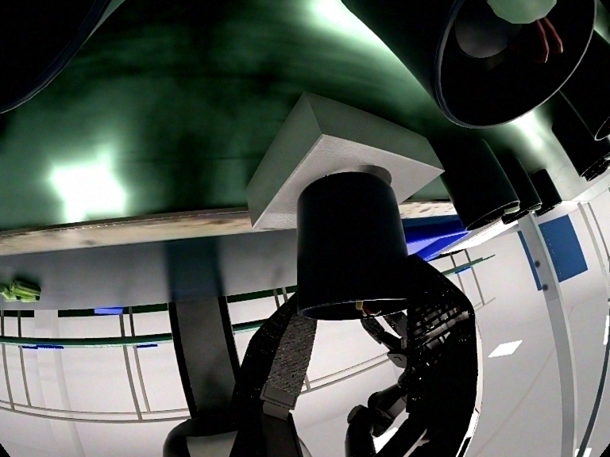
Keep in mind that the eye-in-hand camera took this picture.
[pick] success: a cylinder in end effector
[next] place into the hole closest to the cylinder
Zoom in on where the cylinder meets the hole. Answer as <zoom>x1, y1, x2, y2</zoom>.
<zoom>200, 90, 490, 380</zoom>
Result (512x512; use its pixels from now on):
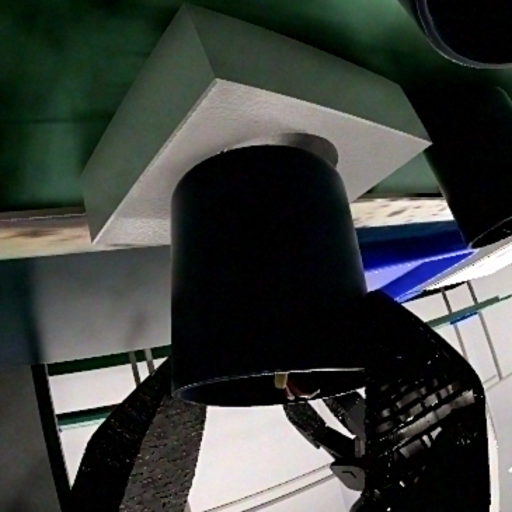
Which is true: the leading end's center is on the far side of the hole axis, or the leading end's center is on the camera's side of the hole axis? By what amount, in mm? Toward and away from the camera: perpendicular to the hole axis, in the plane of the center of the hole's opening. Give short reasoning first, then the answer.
Leading end at (257, 198), hole at (256, 186)
Gap along the axis ≈ 7.3 mm
Pushed straight in, it lands at (251, 181)
Its miss has a component of 6.3 px towards the camera
Scale that way ≈ 1.18 px/mm
Offset = 6.3 / 1.18 = 5.3 mm
=> 5.3 mm to the camera's side
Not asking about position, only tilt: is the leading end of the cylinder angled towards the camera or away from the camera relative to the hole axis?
away
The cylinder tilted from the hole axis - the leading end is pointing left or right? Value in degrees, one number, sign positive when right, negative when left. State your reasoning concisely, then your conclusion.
Leading end at (257, 198)
50 mm back along its center line: (272, 333)
If it were straight, that would be at (302, 331)
The difference has a component of 28.1 px left
At about 3.13 px/mm, that's 28.1 / 3.13 = 9.0 mm
Its back end leans asin(9.0 / 50) = 10° that way, so its leading end points right
=> 10
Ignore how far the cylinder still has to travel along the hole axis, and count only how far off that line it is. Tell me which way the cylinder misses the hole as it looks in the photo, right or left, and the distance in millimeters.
Left, 1.2 millimeters
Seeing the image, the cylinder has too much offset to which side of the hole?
The left
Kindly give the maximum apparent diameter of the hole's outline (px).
175
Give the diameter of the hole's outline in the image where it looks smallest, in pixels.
78
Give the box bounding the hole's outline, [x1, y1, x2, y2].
[170, 132, 337, 226]
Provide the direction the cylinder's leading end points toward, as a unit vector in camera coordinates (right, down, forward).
[-0.02, -0.88, 0.47]
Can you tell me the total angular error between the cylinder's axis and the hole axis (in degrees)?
14
